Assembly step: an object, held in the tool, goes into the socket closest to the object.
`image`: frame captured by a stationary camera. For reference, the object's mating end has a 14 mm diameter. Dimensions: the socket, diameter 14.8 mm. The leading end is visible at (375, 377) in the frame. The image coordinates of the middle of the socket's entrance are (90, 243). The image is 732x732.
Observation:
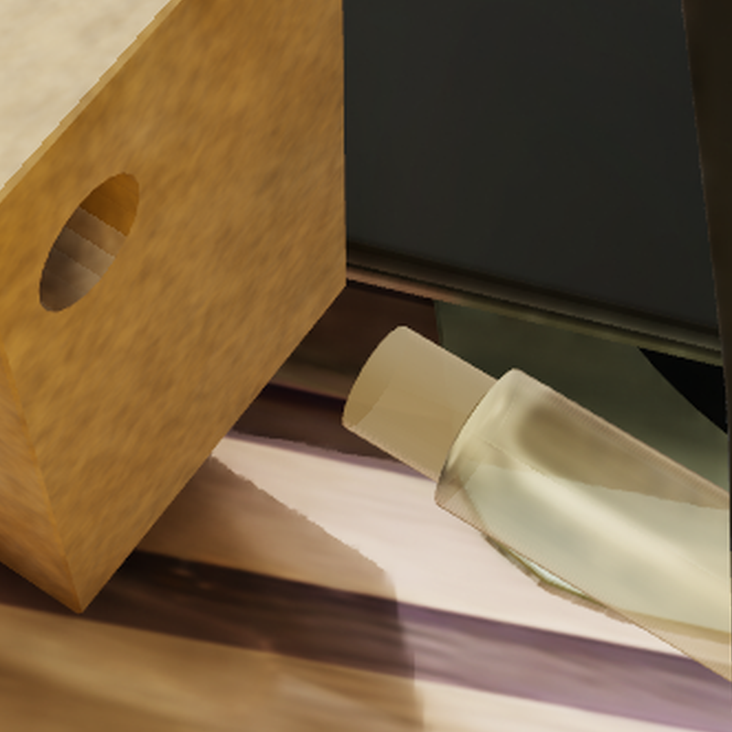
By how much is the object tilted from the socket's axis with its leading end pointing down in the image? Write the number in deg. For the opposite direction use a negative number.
1

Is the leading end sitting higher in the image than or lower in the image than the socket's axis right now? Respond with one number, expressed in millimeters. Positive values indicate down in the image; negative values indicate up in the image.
-4

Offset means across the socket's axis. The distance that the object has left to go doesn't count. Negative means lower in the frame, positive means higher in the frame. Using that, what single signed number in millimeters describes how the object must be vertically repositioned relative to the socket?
-4 mm
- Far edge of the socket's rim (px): (115, 258)
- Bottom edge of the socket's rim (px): (46, 311)
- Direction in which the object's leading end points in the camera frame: [-0.84, -0.50, 0.20]
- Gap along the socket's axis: 30 mm
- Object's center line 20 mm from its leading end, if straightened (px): (562, 495)
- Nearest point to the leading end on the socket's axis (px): (355, 412)
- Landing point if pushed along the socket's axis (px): (108, 208)
